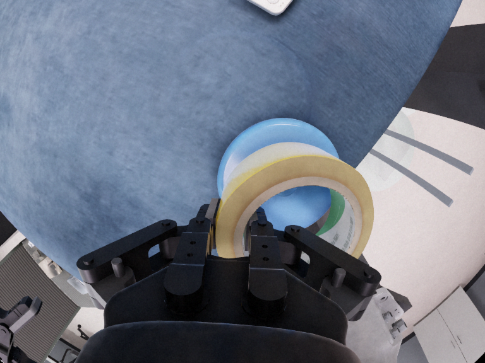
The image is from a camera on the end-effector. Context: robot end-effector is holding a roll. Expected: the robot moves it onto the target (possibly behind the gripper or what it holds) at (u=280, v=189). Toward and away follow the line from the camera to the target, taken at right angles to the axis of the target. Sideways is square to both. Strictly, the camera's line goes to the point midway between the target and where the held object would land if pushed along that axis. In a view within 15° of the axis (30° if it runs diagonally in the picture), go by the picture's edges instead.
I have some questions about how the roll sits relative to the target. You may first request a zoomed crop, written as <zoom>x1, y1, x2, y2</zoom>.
<zoom>220, 70, 400, 250</zoom>
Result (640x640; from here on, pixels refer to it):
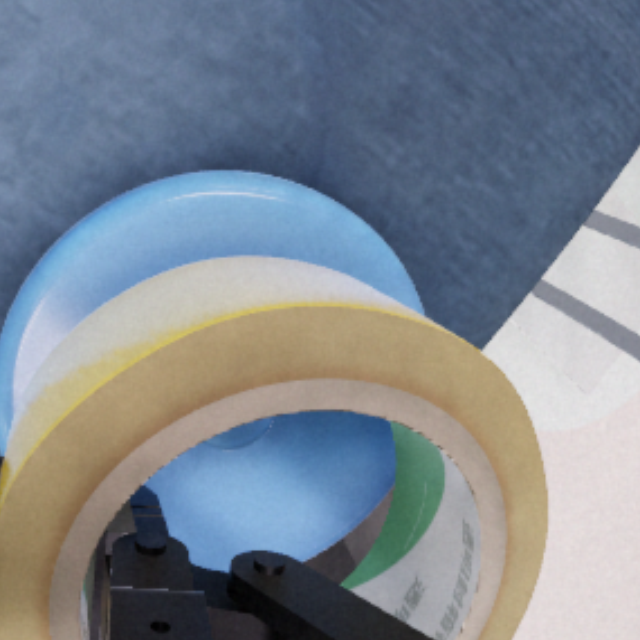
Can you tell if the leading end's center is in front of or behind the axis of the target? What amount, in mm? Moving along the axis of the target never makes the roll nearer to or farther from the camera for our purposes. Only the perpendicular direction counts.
15 mm behind
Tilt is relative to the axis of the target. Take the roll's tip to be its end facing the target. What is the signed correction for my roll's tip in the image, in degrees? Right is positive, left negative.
3°
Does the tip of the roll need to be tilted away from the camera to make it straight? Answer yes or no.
no
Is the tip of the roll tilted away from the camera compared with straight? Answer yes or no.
yes
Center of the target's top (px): (216, 423)
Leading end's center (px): (240, 487)
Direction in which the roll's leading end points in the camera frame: [-0.01, -0.34, 0.94]
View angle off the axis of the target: 27 degrees
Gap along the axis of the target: 6 mm
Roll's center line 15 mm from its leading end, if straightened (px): (251, 522)
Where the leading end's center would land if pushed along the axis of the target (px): (235, 473)
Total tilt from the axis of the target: 4 degrees
